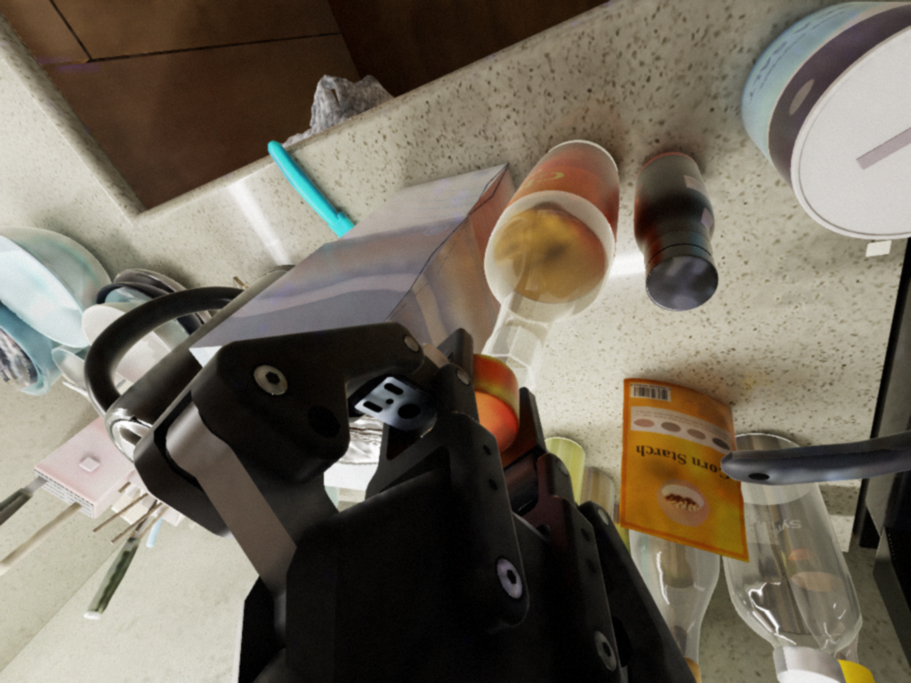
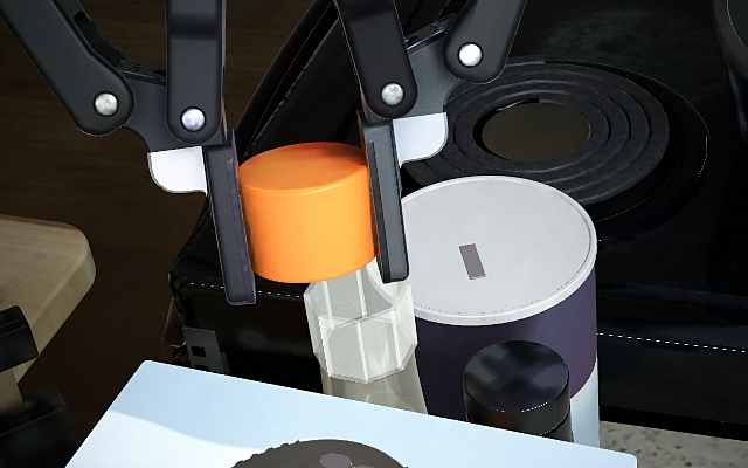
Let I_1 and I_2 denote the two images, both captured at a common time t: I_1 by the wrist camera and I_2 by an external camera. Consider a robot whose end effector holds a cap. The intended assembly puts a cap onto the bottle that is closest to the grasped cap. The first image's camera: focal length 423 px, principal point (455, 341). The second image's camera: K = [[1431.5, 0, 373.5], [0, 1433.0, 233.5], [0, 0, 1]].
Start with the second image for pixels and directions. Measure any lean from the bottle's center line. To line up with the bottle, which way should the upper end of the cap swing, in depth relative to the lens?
Toward the lens

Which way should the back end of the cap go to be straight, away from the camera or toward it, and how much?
Toward the camera, 13 degrees.

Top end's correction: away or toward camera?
toward

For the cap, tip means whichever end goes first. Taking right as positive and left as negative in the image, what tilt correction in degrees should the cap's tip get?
2°

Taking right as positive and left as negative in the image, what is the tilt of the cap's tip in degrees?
-2°

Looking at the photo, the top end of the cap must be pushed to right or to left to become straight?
left

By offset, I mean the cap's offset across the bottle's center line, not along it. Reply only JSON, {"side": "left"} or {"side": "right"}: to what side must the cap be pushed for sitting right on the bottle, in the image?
{"side": "right"}

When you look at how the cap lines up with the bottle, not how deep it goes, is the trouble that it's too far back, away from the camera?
No

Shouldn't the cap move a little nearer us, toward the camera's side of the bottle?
No
